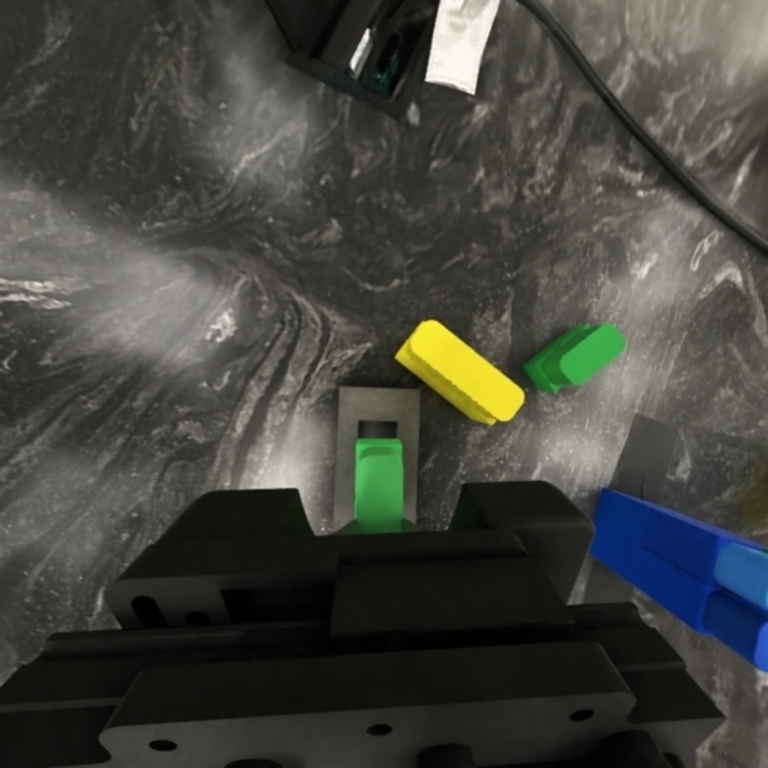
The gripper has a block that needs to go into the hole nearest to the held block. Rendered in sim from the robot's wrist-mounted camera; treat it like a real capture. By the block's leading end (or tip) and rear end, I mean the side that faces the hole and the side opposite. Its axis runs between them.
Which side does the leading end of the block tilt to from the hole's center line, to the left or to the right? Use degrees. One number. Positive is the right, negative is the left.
0
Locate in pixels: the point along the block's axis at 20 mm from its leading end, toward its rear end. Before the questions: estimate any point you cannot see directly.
(378, 492)
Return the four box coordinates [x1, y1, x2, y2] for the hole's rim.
[354, 420, 398, 501]
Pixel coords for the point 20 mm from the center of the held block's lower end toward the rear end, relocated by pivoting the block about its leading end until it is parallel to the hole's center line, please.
(378, 492)
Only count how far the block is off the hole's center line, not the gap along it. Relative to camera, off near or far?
Far
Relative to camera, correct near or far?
Near
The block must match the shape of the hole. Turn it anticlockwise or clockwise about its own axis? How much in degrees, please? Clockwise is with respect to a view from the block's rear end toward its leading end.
2 deg clockwise
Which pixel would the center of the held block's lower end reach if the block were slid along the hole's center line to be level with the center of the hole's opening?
(377, 473)
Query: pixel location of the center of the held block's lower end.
(378, 480)
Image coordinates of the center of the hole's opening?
(376, 460)
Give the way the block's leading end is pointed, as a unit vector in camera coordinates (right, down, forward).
[-0.05, 0.03, 1.00]
